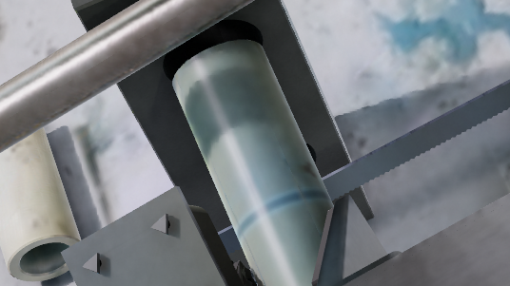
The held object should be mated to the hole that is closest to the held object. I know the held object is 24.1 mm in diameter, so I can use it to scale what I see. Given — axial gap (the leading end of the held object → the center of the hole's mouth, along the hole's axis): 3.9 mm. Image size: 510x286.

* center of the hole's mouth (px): [213, 53]
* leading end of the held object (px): [217, 66]
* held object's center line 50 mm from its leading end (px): [293, 238]
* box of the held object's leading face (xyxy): [171, 38, 262, 93]
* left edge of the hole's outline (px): [164, 72]
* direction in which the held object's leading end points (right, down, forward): [-0.37, -0.84, 0.41]
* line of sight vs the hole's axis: 55 deg
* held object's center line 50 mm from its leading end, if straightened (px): [279, 228]
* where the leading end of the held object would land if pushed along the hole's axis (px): [212, 54]

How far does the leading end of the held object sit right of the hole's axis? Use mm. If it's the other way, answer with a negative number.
-0.1

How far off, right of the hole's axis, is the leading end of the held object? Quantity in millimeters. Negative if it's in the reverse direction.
-0.1

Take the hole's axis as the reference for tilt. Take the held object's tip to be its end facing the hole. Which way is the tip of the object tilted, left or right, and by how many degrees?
Left, 2 degrees

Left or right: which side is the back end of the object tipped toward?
Right

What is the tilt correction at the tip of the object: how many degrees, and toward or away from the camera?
9° away from the camera

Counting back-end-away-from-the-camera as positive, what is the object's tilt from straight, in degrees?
9 degrees
